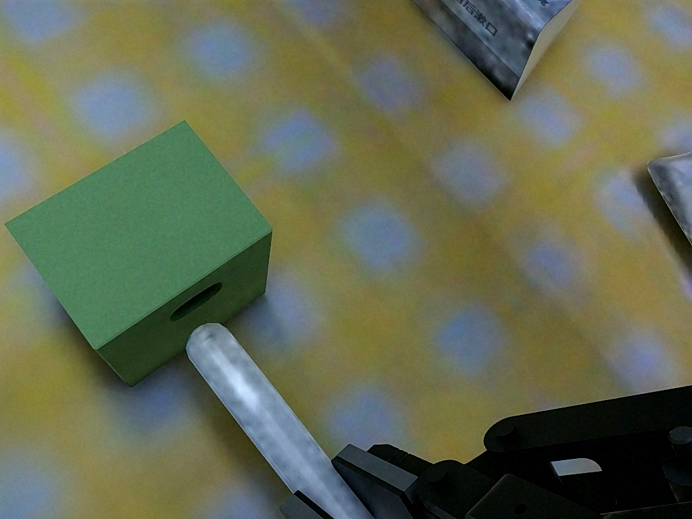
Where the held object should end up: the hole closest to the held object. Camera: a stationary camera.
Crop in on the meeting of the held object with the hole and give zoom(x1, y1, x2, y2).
zoom(60, 210, 340, 490)
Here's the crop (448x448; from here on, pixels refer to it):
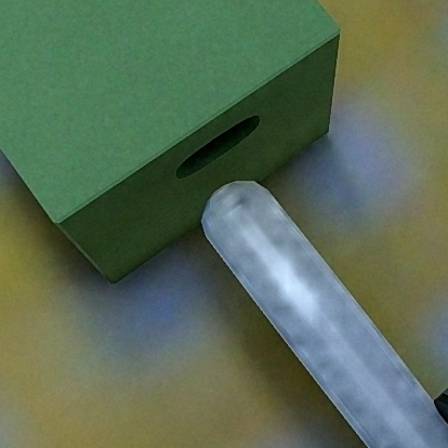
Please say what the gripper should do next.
Shift the held object 5 mm to the right and 3 mm away from the viewer. Then push it straight in.
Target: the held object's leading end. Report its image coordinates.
(219, 189)
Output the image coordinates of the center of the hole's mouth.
(218, 146)
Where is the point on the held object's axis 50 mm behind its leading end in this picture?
(380, 408)
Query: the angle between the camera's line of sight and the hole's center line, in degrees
74 degrees
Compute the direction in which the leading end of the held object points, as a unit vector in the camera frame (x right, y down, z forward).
[-0.61, -0.77, 0.17]
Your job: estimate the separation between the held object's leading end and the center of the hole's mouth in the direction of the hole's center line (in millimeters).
8 mm
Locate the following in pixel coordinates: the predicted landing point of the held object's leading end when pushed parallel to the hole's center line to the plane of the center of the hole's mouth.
(195, 157)
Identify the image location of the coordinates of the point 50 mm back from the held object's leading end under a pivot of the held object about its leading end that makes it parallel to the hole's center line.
(383, 405)
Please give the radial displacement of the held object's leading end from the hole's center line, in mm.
6 mm
